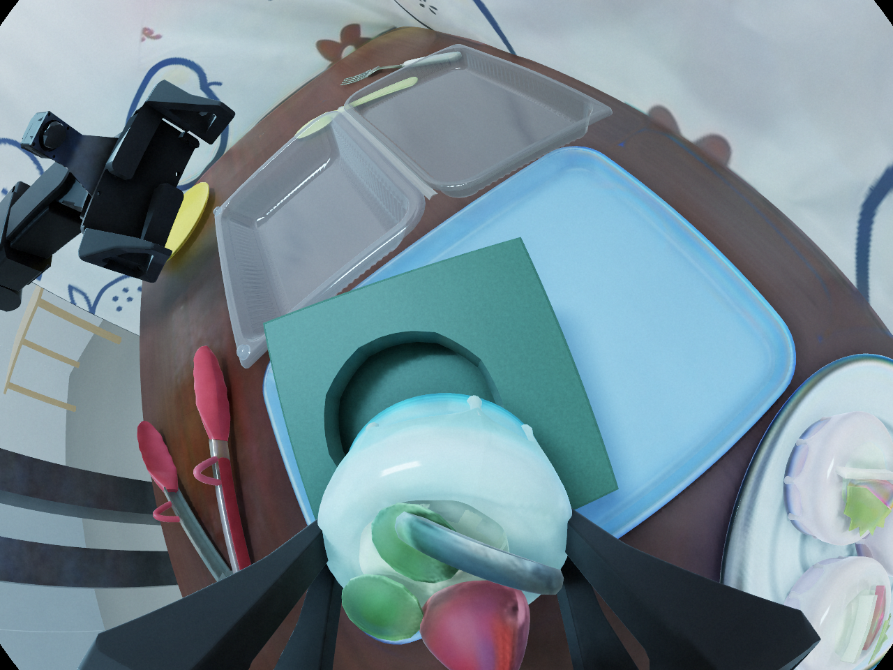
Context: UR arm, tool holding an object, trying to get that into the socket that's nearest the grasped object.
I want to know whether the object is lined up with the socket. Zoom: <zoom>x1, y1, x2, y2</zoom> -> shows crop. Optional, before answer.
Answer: <zoom>60, 130, 600, 670</zoom>
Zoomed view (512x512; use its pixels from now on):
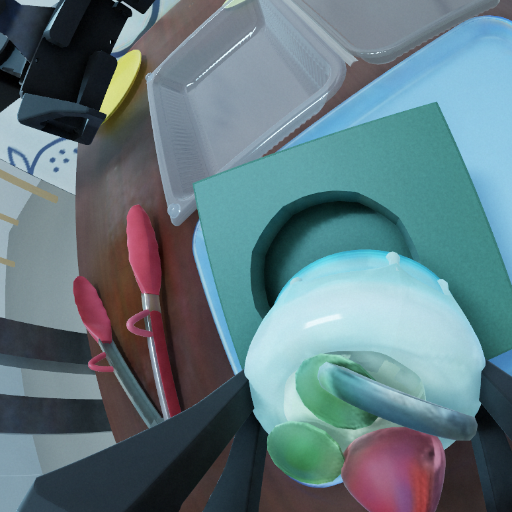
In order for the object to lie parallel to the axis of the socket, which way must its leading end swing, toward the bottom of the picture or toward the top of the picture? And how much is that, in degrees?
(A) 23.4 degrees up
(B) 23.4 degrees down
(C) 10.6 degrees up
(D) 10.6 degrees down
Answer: B
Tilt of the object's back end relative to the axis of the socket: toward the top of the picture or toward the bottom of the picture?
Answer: down
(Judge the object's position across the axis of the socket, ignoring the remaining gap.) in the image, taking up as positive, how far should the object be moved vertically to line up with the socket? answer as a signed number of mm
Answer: +22.6 mm
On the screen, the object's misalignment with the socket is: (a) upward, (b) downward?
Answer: (b) downward
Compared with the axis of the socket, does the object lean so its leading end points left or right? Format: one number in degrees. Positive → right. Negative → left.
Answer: -0.8
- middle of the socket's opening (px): (333, 275)
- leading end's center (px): (365, 339)
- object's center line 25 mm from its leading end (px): (365, 386)
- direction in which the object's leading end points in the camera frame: [0.00, -0.17, 0.99]
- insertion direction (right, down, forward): [0.01, 0.24, 0.97]
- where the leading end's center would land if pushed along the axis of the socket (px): (365, 332)
